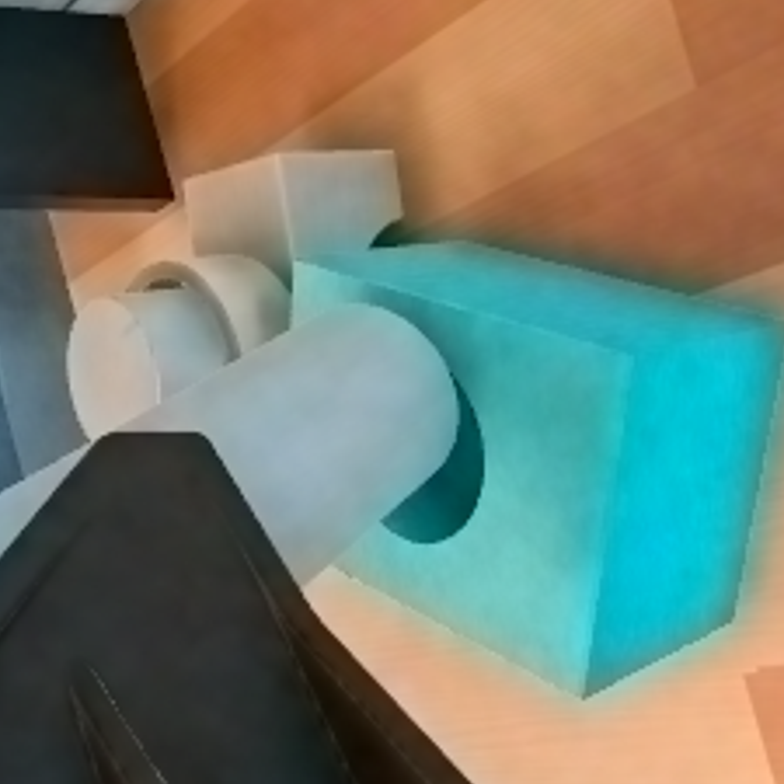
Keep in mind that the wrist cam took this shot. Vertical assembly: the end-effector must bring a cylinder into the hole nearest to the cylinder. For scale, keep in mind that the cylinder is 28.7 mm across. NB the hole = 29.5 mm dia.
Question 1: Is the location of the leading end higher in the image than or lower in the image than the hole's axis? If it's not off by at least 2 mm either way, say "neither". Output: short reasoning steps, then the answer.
Leading end at (371, 397), hole at (410, 447)
Gap along the axis ≈ 5.1 mm
Pushed straight in, it lands at (396, 392)
Its miss has a component of 57.0 px toward the top of the picture
Scale that way ≈ 6.71 px/mm
Offset = 57.0 / 6.71 = 8.5 mm
Answer: higher
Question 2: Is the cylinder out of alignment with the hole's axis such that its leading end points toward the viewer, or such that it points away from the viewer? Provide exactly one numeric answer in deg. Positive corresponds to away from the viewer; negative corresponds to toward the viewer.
12
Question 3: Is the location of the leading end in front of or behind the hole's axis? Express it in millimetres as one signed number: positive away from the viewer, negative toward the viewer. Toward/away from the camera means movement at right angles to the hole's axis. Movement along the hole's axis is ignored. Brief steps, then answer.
Leading end at (371, 397), hole at (410, 447)
Gap along the axis ≈ 5.1 mm
Pushed straight in, it lands at (396, 392)
Its miss has a component of 0.9 px away from the viewer
Scale that way ≈ 4.62 px/mm
Offset = 0.9 / 4.62 = 0.2 mm
Answer: 0.2
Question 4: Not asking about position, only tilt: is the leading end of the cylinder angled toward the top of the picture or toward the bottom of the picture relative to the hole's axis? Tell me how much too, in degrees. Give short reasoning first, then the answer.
Leading end at (371, 397)
20 mm back along its center line: (296, 450)
If it were straight, that would be at (264, 419)
The difference has a component of 38.1 px toward the bottom of the picture
At about 7.46 px/mm, that's 38.1 / 7.46 = 5.1 mm
Its rear end leans asin(5.1 / 20) = 15° that way, so its leading end points toward the top of the picture
Answer: up, 15 deg
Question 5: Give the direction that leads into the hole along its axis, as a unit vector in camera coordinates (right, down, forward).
[0.71, -0.17, 0.68]
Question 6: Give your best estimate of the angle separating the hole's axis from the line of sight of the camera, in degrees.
47 deg
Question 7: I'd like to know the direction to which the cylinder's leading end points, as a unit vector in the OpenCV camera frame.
[0.48, -0.38, 0.79]
